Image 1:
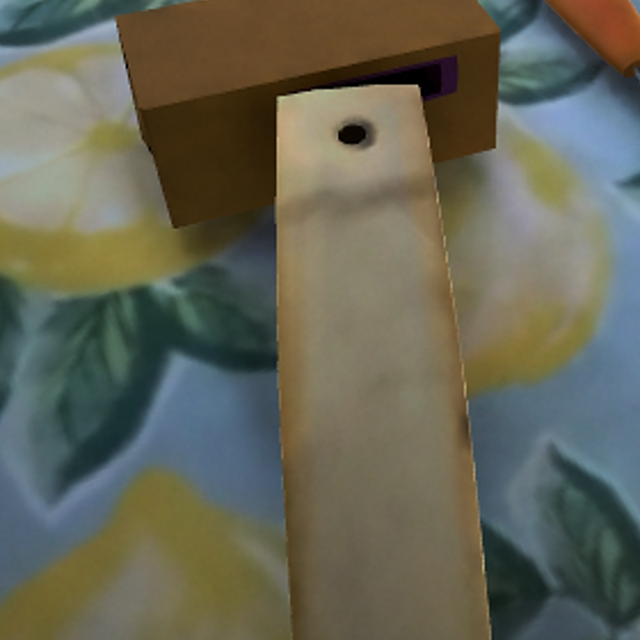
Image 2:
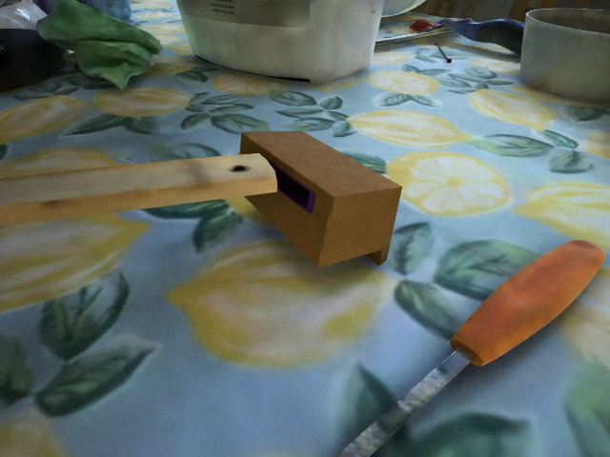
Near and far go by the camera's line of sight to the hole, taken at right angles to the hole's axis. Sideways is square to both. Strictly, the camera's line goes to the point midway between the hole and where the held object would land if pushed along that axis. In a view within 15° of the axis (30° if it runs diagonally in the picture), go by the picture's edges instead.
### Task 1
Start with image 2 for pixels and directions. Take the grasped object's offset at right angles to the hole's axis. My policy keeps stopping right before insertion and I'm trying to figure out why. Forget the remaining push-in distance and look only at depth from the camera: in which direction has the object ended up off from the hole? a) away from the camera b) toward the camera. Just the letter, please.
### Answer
a
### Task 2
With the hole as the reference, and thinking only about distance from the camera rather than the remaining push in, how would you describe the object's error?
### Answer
Further from the camera than the target
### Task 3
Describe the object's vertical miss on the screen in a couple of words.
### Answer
Too far up
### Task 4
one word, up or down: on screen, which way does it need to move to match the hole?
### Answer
down
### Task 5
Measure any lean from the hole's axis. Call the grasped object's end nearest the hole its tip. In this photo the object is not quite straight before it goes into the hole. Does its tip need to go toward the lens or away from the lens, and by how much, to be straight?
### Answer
Away from the lens, 16°
